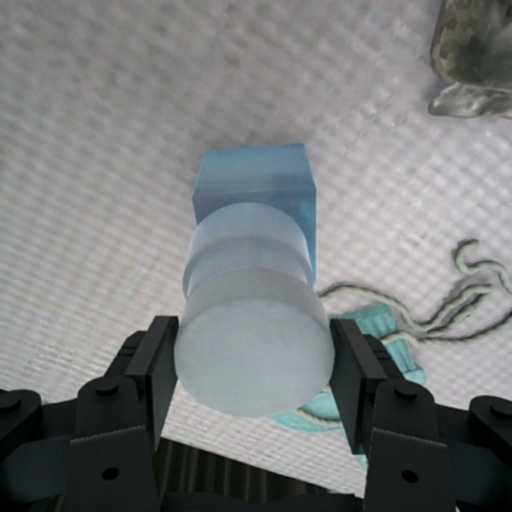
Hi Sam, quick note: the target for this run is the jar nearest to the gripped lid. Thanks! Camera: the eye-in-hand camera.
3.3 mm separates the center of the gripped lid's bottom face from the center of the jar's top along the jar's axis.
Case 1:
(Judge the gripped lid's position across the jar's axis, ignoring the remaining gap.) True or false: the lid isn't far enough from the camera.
False

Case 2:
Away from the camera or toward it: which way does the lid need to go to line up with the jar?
toward

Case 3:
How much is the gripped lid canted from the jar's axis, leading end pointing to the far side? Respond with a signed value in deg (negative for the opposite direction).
5

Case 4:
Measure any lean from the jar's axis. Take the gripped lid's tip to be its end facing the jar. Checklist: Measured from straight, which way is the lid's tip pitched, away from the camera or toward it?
The tip is pitched 5° away from the camera.

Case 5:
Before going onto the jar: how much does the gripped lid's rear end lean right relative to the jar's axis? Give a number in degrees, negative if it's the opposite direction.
-1

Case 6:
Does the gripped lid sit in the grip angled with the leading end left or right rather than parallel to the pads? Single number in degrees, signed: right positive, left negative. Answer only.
1

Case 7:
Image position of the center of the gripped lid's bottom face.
(254, 327)

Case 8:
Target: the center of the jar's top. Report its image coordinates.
(248, 318)

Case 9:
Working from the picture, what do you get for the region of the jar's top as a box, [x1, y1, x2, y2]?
[184, 268, 311, 360]

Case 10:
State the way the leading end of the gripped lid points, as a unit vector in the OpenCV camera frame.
[0.00, -0.50, 0.86]

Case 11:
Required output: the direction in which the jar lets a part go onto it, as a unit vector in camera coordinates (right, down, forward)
[-0.01, -0.58, 0.81]

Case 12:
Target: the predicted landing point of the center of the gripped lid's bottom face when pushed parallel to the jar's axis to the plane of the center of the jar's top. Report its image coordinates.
(254, 320)
